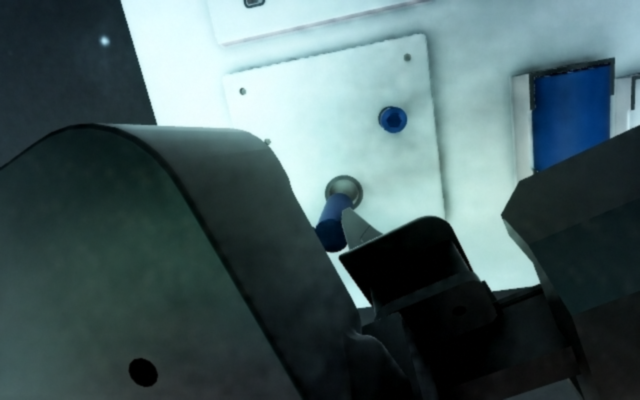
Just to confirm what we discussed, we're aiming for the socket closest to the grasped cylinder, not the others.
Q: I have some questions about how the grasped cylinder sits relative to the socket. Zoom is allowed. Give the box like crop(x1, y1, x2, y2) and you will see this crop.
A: crop(290, 170, 390, 270)
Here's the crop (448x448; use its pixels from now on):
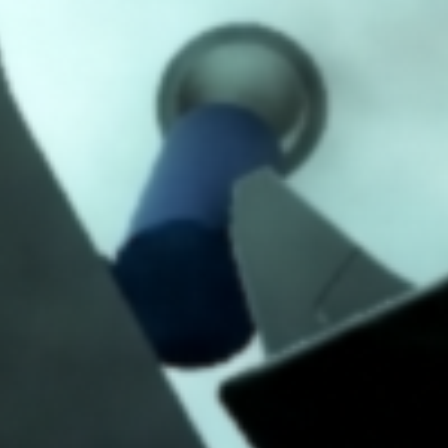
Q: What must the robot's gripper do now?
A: Swing the grasped cylinder's tail end 3.0 deg right, pivoting on its leading end. Move the grasped cylinder 2.4 mm right and 6.6 mm up in the image. Then guide it straight in.
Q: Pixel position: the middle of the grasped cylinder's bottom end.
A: (221, 162)
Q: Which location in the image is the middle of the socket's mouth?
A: (241, 107)
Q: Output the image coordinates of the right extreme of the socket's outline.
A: (308, 108)
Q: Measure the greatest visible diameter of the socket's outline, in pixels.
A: 133 px
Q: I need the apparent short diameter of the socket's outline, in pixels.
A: 127 px
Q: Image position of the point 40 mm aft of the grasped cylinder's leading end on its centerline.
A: (194, 266)
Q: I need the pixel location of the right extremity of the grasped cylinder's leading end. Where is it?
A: (284, 164)
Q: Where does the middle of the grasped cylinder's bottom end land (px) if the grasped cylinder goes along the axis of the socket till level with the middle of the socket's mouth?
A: (222, 156)
